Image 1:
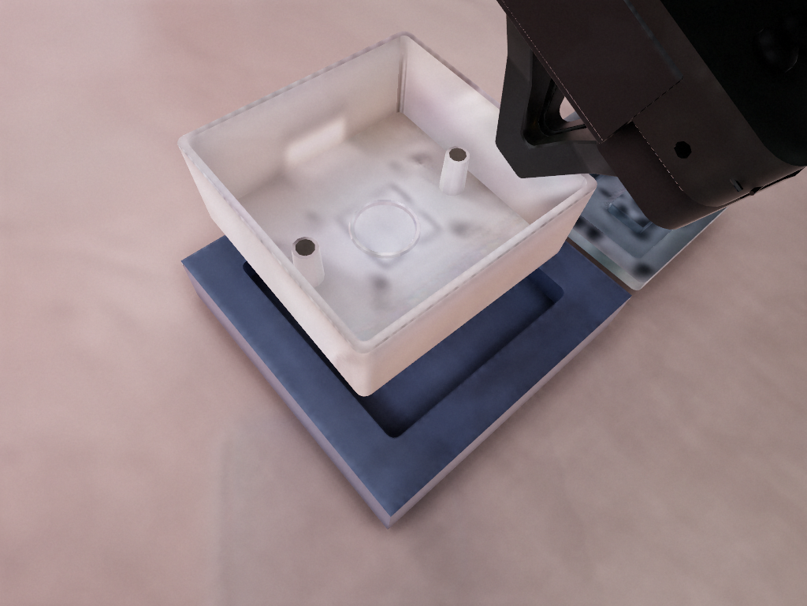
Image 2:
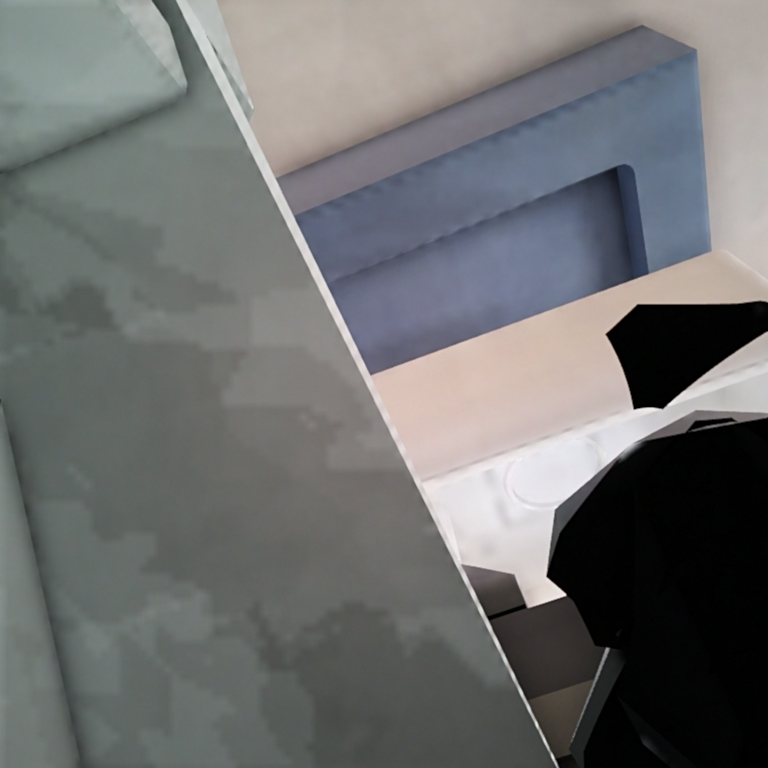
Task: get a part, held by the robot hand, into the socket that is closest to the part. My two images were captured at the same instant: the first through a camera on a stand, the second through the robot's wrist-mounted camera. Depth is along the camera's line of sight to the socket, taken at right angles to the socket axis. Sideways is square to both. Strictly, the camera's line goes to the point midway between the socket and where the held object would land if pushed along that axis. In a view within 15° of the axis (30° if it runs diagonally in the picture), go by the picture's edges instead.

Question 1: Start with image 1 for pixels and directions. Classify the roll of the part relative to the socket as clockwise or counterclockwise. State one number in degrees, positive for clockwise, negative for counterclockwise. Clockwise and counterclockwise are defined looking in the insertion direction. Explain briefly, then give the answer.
Across its leading end, its midline runs from (278, 299) to (475, 174)
Matched to the socket, that would run from (280, 302) to (473, 172)
So it's rolled about 2° clockwise
Answer: 2

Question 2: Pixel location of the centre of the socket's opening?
(404, 279)

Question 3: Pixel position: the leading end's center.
(384, 231)

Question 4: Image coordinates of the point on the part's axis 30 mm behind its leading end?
(387, 168)

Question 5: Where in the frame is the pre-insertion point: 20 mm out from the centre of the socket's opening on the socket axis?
(408, 248)

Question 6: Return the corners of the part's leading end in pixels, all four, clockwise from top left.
(206, 213), (400, 108), (562, 250), (362, 401)

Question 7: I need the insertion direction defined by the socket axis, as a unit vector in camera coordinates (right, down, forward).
[-0.06, 0.50, 0.86]

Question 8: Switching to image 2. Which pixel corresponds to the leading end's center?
(551, 465)

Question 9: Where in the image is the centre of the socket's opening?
(488, 383)

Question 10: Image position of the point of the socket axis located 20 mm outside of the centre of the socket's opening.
(511, 434)

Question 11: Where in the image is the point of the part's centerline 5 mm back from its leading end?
(559, 481)

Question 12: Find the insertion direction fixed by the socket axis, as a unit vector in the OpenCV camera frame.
[-0.14, -0.59, 0.79]

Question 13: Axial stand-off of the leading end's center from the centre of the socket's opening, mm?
28.1 mm

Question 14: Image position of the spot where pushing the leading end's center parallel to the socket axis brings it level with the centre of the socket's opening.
(516, 391)

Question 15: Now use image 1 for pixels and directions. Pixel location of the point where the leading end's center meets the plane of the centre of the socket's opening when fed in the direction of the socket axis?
(382, 277)
